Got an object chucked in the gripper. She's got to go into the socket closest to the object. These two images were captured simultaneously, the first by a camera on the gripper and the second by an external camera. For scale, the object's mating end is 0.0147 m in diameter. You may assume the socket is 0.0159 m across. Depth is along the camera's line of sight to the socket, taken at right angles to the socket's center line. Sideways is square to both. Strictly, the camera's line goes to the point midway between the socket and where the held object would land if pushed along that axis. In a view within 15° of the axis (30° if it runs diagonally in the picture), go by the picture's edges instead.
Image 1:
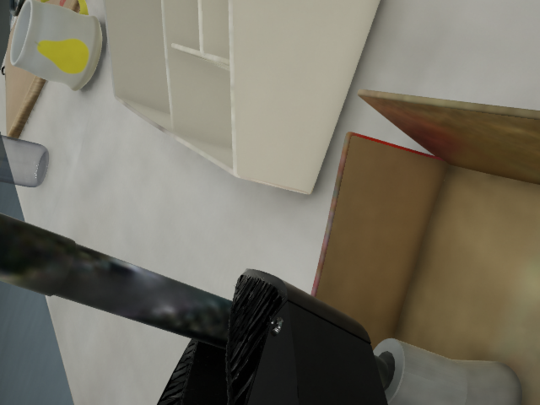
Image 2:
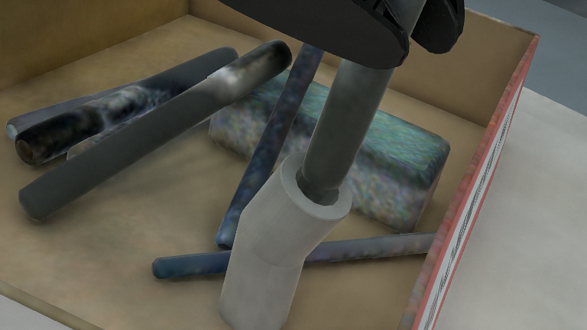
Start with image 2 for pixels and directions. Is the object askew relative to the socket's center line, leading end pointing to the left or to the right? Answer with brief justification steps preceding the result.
Leading end at [320, 177]
50 mm back along its center line: [374, 48]
If it were straight, that would be at [416, 69]
The difference has a component of 45.2 px to the left
At about 3.7 px/mm, that's 45.2 / 3.7 = 12.2 mm
Its rear end leans asin(12.2 / 50) = 14° that way, so its leading end points to the right
=> right
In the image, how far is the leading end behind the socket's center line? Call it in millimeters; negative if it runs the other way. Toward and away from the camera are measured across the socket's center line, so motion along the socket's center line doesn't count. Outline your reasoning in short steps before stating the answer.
Image 2: leading end at [320, 177], socket at [317, 185]
Image 1: leading end at [377, 376], socket at [382, 372]
Let g be the gap along the axis, d the offset away from image 2's camera, and s the offset to the right in image 2
s ≈ -0.7 mm
In image 2 it looks 2.4 mm out along the axis: 0.78 g + 0.63 d = 2.4
In image 1 it looks 2.0 mm across the axis (down is positive): 0.96 d - 0.27 s = 2.0
Solving: g = 1.6 mm, d = 1.9 mm
=> +1.9
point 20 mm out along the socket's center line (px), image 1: [335, 356]
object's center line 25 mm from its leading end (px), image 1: [327, 359]
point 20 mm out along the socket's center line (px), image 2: [352, 145]
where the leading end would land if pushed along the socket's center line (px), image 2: [318, 180]
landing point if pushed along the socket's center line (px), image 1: [381, 377]
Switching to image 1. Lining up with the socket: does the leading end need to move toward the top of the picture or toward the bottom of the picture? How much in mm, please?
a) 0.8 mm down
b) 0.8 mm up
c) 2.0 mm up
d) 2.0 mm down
c
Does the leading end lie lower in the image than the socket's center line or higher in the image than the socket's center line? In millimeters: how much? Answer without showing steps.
2.0 mm lower
